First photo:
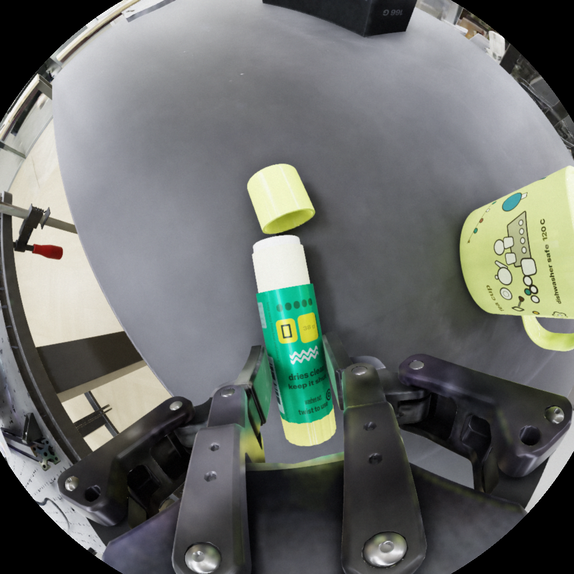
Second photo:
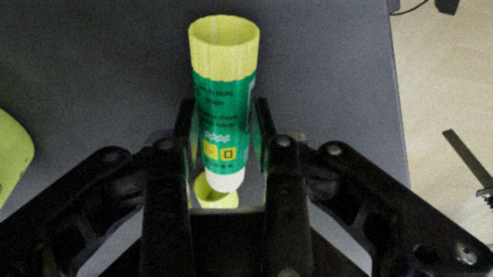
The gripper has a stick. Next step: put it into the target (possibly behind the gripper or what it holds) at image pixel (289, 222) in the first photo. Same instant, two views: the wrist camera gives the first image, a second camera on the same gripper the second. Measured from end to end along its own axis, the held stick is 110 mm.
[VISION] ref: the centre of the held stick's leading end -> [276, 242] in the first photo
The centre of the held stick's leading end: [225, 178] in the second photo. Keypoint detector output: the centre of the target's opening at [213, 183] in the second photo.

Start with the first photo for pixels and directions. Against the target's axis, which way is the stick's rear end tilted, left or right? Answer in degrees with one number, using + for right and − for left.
-10
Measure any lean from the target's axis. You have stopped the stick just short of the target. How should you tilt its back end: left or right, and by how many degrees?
Right, 10°
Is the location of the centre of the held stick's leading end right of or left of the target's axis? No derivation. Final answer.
Left
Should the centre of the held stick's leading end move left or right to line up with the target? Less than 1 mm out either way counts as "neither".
Right
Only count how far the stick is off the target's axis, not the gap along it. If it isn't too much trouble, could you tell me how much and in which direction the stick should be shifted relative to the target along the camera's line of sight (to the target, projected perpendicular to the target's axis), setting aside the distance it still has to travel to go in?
2.7 mm away from the camera
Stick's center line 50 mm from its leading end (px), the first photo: [293, 336]
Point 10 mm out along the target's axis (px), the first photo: [295, 238]
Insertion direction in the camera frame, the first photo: [-0.35, -0.94, 0.04]
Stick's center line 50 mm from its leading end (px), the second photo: [224, 129]
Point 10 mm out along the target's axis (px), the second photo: [210, 176]
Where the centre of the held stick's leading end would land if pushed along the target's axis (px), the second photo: [227, 184]
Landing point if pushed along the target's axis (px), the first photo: [270, 227]
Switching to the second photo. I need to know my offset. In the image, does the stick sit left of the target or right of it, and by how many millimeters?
Right of it, 9.4 mm
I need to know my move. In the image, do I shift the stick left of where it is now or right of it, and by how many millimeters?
Left of it, 9.4 mm
